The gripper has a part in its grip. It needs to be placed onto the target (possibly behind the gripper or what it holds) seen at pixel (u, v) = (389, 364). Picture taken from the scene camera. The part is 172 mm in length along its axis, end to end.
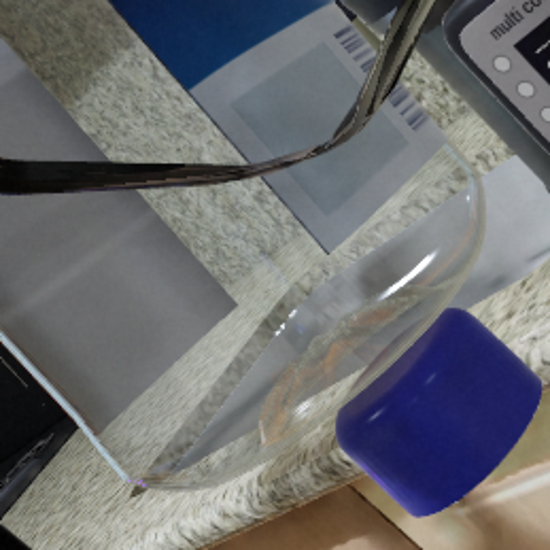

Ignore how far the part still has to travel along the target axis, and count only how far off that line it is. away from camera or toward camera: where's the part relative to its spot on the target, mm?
toward camera, 6.9 mm

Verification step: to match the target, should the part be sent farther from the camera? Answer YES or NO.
YES

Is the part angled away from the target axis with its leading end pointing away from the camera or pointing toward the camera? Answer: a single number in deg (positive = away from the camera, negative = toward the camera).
-6

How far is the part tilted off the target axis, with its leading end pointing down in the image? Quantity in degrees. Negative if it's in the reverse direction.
6

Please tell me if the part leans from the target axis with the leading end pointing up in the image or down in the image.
down

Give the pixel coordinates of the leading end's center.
(353, 371)

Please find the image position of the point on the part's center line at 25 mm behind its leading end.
(246, 249)

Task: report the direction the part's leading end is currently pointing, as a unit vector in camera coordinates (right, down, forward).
[0.63, 0.76, 0.18]

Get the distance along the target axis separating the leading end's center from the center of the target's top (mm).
5.2

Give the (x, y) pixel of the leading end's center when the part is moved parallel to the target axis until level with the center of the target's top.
(376, 393)

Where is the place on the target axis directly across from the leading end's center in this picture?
(366, 343)
